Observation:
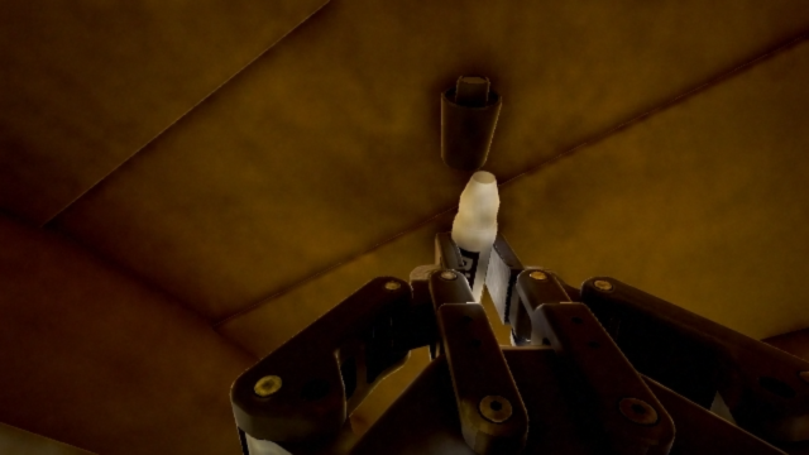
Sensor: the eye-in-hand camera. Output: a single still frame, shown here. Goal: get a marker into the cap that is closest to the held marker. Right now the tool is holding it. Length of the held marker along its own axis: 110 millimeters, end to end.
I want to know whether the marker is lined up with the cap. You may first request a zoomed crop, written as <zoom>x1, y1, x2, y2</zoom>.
<zoom>390, 90, 580, 280</zoom>
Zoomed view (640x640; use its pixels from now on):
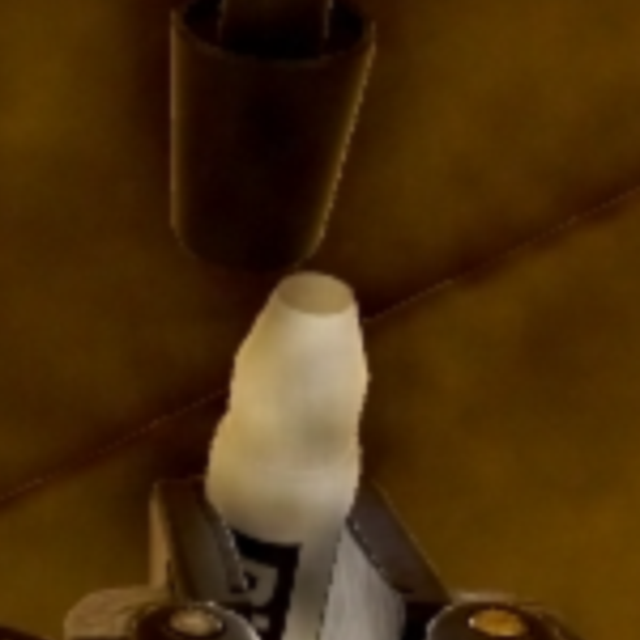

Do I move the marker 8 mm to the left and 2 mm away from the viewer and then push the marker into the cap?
Yes. It's already straight, so go ahead.

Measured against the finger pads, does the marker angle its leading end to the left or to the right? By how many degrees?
0°

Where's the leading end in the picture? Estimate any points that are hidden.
[314, 293]

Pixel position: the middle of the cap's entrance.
[246, 231]

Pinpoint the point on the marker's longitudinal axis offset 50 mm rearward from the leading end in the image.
[256, 614]

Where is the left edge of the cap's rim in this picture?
[176, 223]

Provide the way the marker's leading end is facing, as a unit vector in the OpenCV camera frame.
[0.02, -0.75, -0.66]

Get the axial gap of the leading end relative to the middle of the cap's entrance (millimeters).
5 mm

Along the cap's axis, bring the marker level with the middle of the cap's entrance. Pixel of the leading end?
[322, 250]
